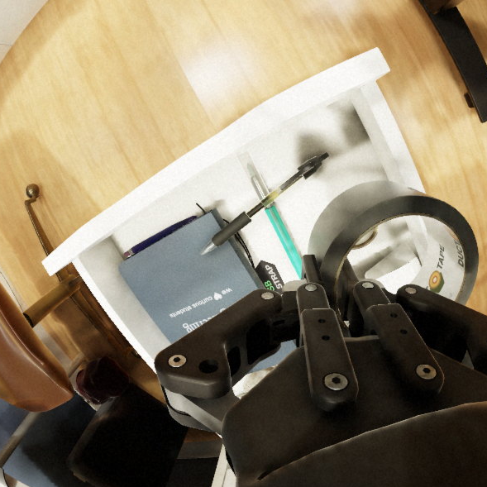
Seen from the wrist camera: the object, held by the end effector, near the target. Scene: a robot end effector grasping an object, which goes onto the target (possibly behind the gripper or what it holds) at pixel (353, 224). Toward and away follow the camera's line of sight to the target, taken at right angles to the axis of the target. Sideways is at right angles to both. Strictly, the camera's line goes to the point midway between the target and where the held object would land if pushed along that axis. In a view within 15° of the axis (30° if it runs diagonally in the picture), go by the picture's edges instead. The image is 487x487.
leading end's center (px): (377, 251)
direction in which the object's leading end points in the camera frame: [-0.02, -0.31, 0.95]

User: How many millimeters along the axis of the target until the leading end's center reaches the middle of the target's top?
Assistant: Hard to tell from this far: probably 58 to 85 mm. A closer look would settle it.
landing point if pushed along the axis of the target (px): (362, 222)
